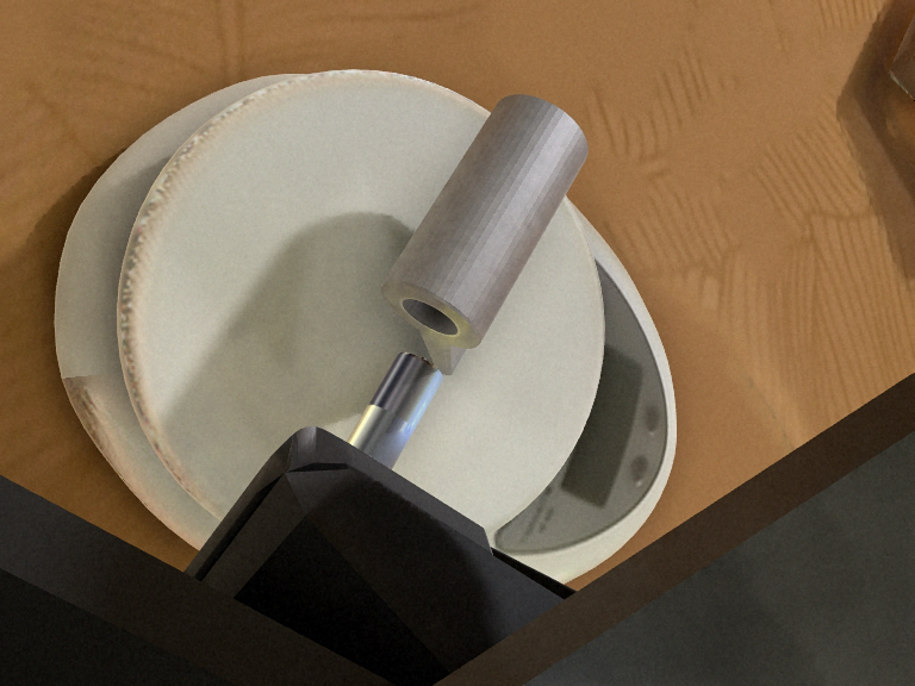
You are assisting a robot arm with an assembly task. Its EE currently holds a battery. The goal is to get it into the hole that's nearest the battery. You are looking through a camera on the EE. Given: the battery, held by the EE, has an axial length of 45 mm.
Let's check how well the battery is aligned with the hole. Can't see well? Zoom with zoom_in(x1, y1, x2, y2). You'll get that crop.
zoom_in(280, 220, 550, 490)
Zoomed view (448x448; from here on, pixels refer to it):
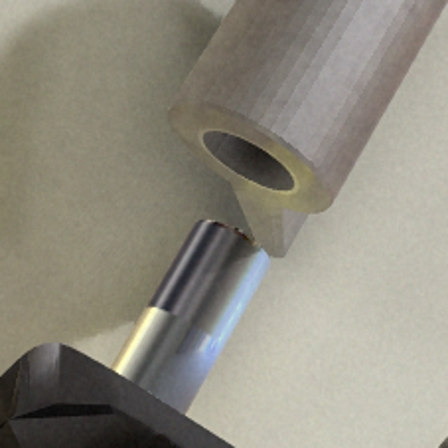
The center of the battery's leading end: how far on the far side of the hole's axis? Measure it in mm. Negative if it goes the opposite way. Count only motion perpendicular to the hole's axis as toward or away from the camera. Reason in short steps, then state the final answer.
Leading end at (237, 232), hole at (247, 160)
Gap along the axis ≈ 5.4 mm
Pushed straight in, it lands at (260, 194)
Its miss has a component of 22.1 px away from the camera
Scale that way ≈ 2.7 px/mm
Offset = 22.1 / 2.7 = 8.2 mm
Final answer: 8.2
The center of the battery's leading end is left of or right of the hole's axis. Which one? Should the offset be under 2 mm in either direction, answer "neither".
Right
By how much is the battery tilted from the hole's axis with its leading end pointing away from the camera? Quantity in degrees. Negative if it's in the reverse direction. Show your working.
Leading end at (237, 232)
20 mm back along its center line: (150, 384)
If it were straight, that would be at (148, 383)
The difference has a component of 0.3 px toward the camera
At about 1.22 px/mm, that's 0.3 / 1.22 = 0.2 mm
Its rear end leans asin(0.2 / 20) = 1° that way, so its leading end points away from the camera
Final answer: 1
